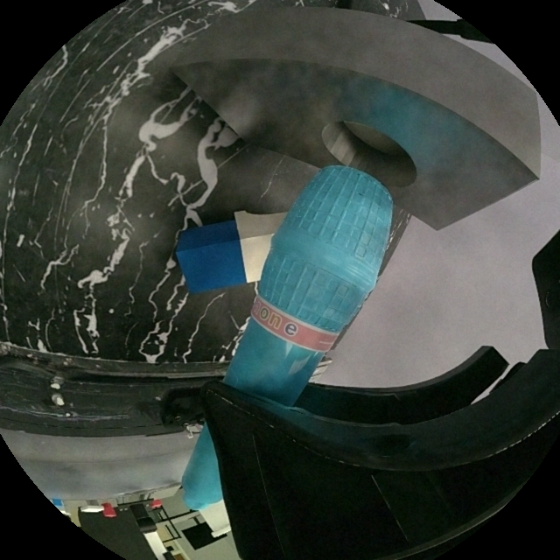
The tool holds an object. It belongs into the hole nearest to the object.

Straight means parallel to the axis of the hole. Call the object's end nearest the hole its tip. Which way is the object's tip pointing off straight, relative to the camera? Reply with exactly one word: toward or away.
away
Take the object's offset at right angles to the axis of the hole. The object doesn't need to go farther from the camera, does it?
No, it doesn't.
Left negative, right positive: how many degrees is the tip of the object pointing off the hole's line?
-4°
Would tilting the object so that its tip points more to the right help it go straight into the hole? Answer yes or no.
yes
